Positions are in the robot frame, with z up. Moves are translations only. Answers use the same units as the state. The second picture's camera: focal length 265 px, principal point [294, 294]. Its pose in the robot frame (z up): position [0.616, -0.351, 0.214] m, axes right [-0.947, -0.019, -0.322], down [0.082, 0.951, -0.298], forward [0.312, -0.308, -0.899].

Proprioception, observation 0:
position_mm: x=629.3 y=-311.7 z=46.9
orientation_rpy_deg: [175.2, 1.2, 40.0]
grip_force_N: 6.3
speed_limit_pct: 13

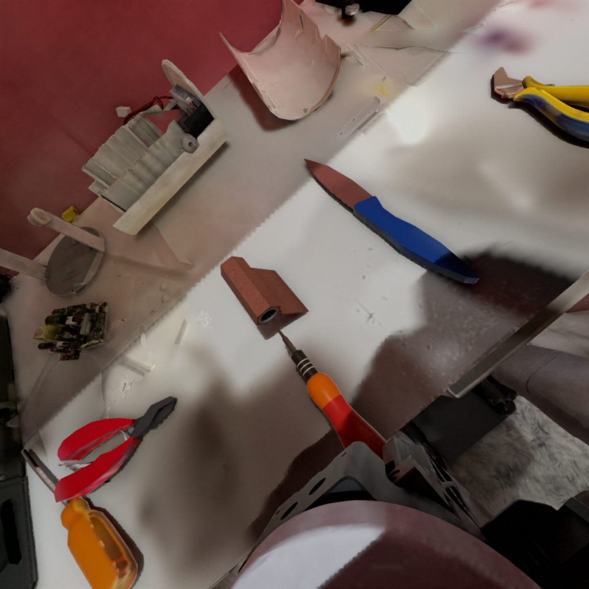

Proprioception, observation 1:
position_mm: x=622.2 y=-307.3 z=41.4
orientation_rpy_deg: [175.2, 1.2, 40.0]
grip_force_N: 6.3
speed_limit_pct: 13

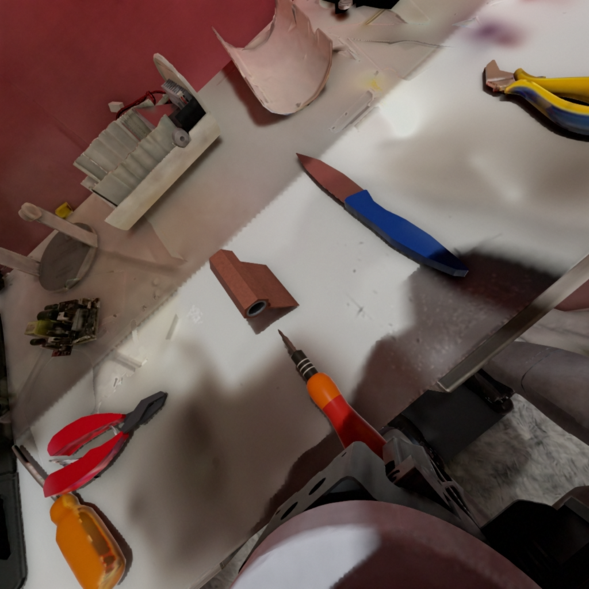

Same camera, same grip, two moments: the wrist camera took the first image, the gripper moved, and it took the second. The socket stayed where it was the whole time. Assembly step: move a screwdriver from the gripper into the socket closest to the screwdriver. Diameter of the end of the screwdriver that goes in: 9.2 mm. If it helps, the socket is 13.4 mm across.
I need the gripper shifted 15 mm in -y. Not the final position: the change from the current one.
x=0.0 y=-15.0 z=0.0
